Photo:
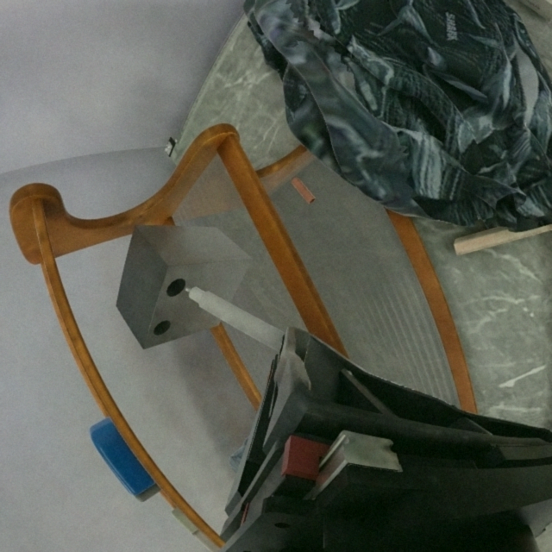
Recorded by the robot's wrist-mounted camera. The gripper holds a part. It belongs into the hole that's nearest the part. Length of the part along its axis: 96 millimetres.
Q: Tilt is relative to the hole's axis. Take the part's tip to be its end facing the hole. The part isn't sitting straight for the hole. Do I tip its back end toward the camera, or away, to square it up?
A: Away
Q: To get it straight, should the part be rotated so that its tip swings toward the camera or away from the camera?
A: Toward the camera
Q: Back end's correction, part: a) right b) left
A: b
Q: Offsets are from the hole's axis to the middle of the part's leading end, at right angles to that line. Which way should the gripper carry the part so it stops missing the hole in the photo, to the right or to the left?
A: It should carry it to the left.
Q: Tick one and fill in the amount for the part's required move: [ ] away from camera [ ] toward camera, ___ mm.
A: Away from camera, 6 mm
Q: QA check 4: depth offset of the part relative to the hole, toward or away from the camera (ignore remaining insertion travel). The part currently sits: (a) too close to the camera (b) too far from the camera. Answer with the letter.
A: a
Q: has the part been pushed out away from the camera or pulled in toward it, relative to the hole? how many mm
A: pulled in toward the camera, 6 mm
